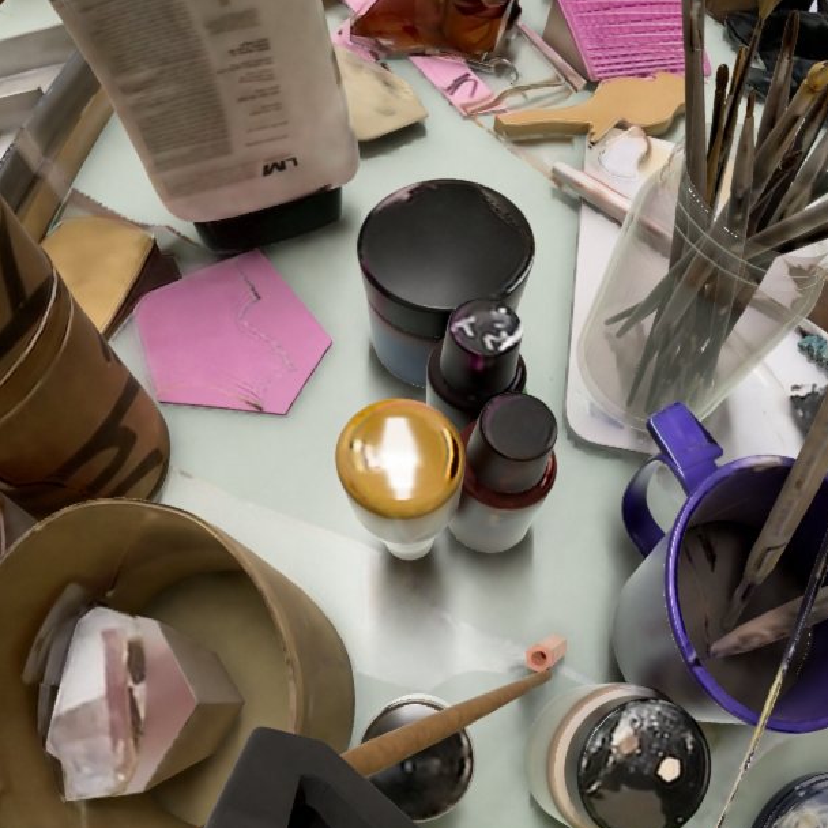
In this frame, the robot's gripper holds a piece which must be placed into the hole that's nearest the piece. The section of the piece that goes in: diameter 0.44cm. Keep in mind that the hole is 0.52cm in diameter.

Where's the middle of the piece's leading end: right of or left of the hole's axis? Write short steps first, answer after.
Leading end at [548, 674], hole at [538, 658]
Gap along the axis ≈ 1.4 mm
Pushed straight in, it lands at [548, 674]
Its miss has a component of 9.9 px right
Scale that way ≈ 2.87 px/mm
Offset = 9.9 / 2.87 = 3.4 mm
So: Right
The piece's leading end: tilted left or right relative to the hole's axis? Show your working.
Leading end at [548, 674]
50 mm back along its center line: [491, 701]
If it were straight, that would be at [519, 700]
The difference has a component of 28.6 px left
At about 3.6 px/mm, that's 28.6 / 3.6 = 7.9 mm
Its rear end leans asin(7.9 / 50) = 9° that way, so its leading end points right
So: Right
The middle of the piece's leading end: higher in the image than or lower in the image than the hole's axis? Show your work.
Leading end at [548, 674], hole at [538, 658]
Gap along the axis ≈ 1.4 mm
Pushed straight in, it lands at [548, 674]
Its miss has a component of 15.4 px down in the image
Scale that way ≈ 2.88 px/mm
Offset = 15.4 / 2.88 = 5.3 mm
So: Lower
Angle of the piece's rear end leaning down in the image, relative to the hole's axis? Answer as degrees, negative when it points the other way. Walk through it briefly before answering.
Leading end at [548, 674]
50 mm back along its center line: [491, 701]
If it were straight, that would be at [519, 700]
The difference has a component of 1.8 px down in the image
At about 3.62 px/mm, that's 1.8 / 3.62 = 0.5 mm
Its rear end leans asin(0.5 / 50) = 1° that way, so its leading end points up in the image
So: 1
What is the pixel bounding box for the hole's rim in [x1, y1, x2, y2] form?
[531, 650, 546, 665]
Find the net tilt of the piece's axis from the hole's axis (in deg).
9
